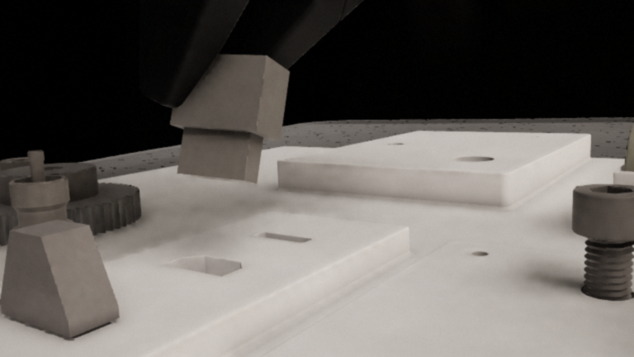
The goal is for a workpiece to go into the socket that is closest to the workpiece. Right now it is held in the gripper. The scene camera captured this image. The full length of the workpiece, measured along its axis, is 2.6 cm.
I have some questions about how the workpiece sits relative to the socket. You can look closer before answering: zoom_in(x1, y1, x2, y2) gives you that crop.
zoom_in(60, 20, 370, 330)
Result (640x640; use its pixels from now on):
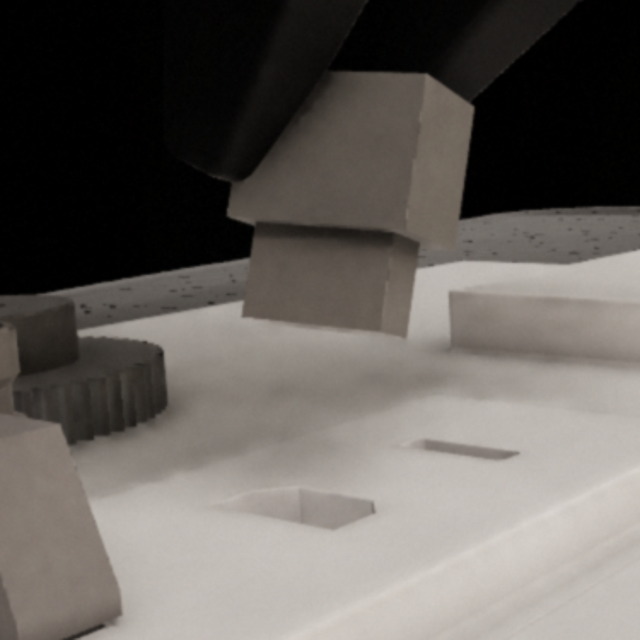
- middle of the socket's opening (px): (299, 504)
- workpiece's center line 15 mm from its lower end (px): (348, 189)
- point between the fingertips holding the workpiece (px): (253, 184)
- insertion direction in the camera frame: [0.04, 0.99, 0.16]
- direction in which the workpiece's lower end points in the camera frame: [-0.13, 0.99, -0.07]
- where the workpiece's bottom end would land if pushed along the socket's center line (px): (340, 512)
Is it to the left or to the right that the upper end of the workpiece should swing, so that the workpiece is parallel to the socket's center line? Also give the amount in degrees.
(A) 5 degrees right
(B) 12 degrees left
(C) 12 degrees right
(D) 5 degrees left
B
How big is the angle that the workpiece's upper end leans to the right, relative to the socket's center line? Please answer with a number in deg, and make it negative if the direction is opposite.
+12
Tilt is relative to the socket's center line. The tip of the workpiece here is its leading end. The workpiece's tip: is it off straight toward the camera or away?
Toward, by 11°.
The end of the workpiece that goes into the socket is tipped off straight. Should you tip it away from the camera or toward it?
away
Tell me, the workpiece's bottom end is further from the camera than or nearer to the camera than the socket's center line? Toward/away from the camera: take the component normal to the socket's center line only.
nearer
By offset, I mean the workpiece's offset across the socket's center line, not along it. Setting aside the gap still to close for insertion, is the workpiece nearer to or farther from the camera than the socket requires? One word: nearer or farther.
nearer
